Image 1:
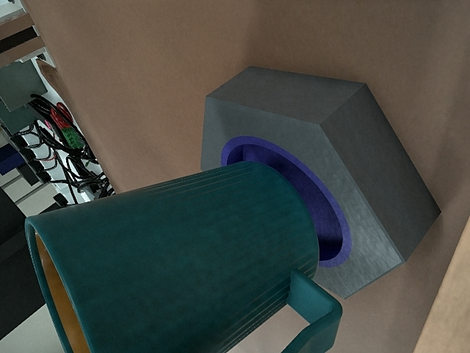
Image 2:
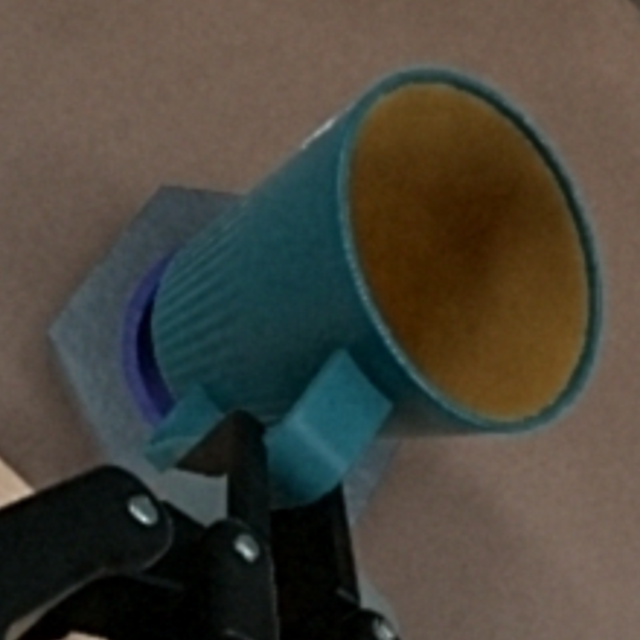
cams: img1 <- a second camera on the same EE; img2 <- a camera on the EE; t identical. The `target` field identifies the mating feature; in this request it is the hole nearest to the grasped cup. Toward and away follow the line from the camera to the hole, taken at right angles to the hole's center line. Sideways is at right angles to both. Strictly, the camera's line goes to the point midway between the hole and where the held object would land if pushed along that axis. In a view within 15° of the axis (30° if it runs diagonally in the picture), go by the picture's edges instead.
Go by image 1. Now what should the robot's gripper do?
Swing the grasped cup's back end 15 deg down in the image and 13 deg farther from the camera, pivoting on its leading end. Shift the grasped cup 3.2 mm up in the image. Then guide it straight in.
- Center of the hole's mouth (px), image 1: [279, 205]
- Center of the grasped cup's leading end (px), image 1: [266, 226]
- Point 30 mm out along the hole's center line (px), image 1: [239, 243]
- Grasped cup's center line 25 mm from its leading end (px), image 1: [226, 246]
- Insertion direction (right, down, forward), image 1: [0.68, -0.58, 0.44]
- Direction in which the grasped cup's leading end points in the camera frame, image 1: [0.77, -0.28, 0.56]
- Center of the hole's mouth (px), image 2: [252, 348]
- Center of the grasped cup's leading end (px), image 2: [253, 336]
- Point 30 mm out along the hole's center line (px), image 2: [275, 312]
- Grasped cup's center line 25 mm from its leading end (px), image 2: [299, 318]
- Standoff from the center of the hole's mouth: 13.9 mm
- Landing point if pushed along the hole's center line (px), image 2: [244, 352]
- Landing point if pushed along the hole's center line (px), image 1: [283, 209]

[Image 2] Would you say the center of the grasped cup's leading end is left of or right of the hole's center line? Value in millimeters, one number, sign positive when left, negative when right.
+2.8

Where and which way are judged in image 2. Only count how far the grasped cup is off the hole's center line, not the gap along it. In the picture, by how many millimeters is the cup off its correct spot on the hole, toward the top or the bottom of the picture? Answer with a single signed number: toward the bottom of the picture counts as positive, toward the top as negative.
+1.6 mm
